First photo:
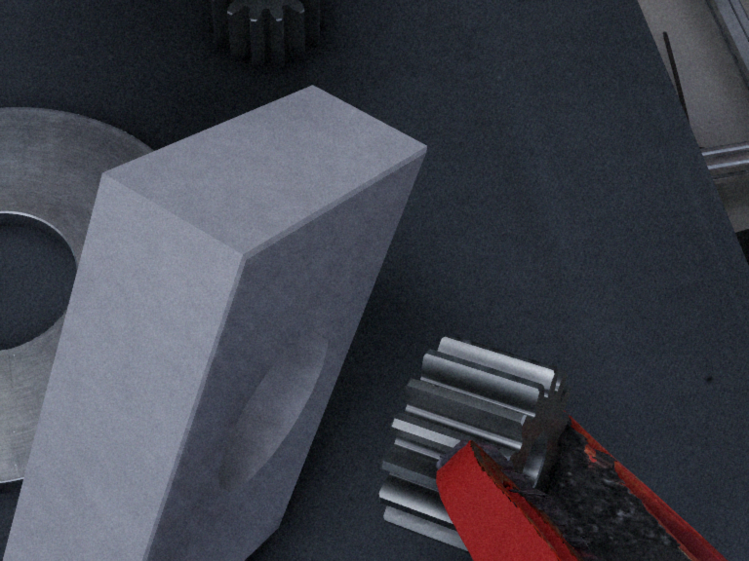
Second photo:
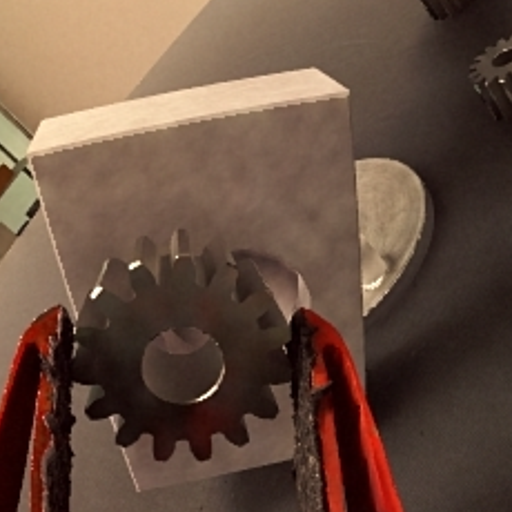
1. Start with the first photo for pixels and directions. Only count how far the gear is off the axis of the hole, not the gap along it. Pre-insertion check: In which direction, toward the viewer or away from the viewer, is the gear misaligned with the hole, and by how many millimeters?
Toward the viewer, 29 mm

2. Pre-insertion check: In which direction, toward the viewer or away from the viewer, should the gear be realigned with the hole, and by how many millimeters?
Away from the viewer, 29 mm

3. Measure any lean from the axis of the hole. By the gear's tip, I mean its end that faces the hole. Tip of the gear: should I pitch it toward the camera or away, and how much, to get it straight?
Toward, 9°

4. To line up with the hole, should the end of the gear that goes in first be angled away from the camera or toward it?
toward

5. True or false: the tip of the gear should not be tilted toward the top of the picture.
False

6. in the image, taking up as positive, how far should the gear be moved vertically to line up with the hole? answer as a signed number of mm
-13 mm

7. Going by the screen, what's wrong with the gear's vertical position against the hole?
It's high
